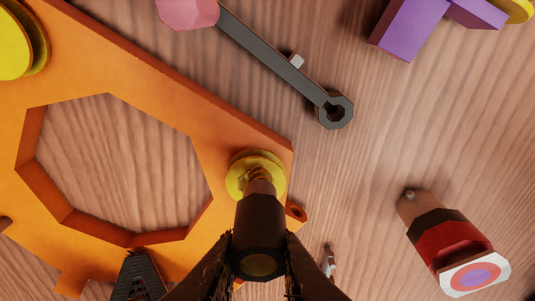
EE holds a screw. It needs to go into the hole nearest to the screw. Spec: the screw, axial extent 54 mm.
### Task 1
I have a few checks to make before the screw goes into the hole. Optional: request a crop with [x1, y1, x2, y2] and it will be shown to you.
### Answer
[180, 120, 310, 250]
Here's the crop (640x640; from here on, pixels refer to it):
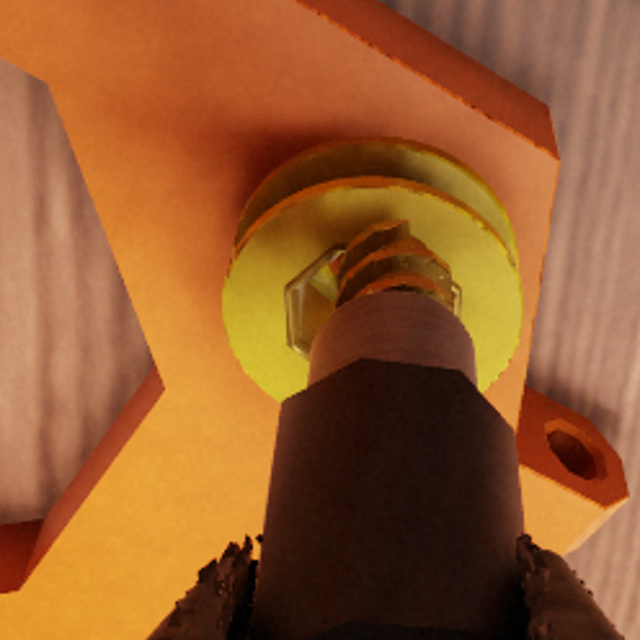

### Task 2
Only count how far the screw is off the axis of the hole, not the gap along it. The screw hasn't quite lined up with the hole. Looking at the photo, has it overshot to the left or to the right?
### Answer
It has overshot to the right.

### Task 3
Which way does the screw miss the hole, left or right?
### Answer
right

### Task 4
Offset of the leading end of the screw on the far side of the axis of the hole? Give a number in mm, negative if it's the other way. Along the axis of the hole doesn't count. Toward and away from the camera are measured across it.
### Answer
-8

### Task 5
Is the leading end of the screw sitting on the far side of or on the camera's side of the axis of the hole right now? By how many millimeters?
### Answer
8 mm to the camera's side

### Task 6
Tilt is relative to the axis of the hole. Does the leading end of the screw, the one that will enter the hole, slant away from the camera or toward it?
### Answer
toward

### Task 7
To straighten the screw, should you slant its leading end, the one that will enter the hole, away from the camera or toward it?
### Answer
away

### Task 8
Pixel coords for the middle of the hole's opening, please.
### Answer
(372, 318)

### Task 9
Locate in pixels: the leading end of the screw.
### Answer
(394, 260)

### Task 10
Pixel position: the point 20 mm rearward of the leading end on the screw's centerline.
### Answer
(392, 388)

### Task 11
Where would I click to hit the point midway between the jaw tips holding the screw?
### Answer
(390, 616)

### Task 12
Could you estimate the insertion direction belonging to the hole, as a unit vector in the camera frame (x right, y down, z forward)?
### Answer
[-0.01, -0.48, 0.88]

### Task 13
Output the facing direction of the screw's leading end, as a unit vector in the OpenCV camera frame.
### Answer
[-0.01, -0.52, 0.85]

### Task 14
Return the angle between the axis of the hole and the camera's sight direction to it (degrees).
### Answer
36.9

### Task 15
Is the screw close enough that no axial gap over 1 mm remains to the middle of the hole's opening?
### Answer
yes

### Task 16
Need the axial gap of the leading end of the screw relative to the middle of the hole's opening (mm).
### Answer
1

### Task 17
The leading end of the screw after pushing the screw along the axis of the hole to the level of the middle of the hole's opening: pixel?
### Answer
(395, 256)

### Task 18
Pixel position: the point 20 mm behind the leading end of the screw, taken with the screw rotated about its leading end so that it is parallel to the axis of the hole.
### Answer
(392, 380)
